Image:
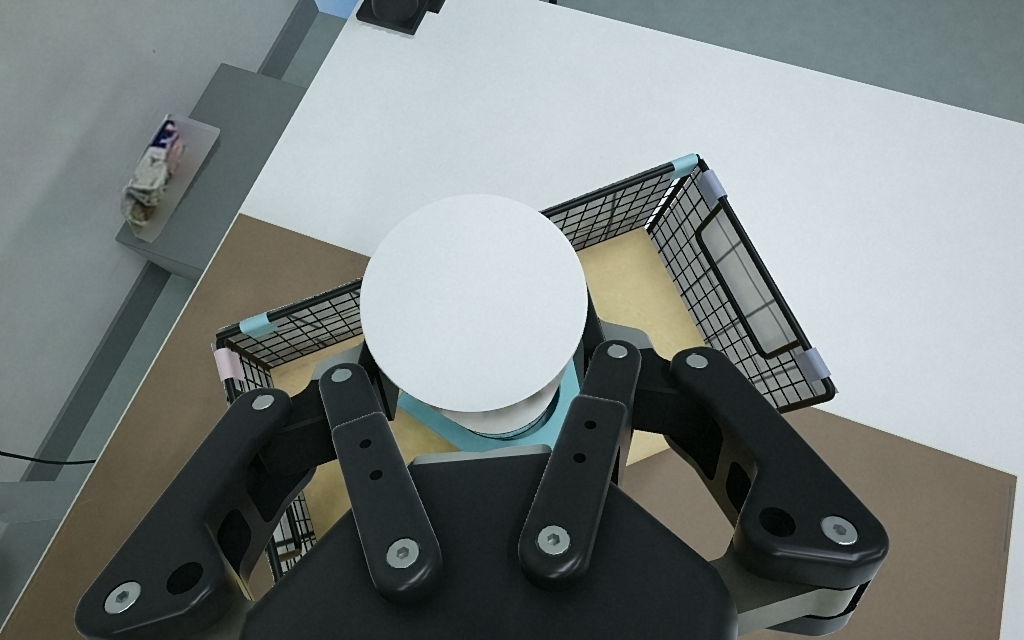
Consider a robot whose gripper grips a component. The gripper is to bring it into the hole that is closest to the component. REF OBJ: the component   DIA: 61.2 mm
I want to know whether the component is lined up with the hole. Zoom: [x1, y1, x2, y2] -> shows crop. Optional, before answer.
[340, 140, 700, 500]
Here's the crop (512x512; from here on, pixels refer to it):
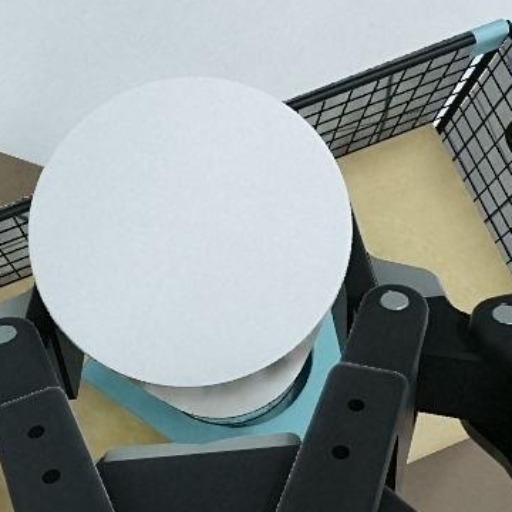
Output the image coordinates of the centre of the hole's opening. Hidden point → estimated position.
[236, 349]
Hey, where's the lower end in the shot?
[226, 348]
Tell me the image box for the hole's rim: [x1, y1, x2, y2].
[160, 275, 313, 427]
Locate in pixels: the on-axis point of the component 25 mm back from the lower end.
[224, 339]
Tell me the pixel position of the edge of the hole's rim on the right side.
[313, 348]
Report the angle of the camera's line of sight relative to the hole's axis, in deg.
9
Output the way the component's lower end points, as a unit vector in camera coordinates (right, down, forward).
[0.01, 0.24, 0.97]
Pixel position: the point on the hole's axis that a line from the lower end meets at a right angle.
[236, 344]
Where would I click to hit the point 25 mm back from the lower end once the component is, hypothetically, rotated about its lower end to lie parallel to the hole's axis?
[223, 337]
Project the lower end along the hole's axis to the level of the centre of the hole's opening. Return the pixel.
[227, 352]
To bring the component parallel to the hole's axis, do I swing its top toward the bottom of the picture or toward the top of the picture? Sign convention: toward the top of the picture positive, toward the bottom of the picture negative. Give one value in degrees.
2
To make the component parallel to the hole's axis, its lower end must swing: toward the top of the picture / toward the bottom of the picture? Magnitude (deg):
2 degrees down
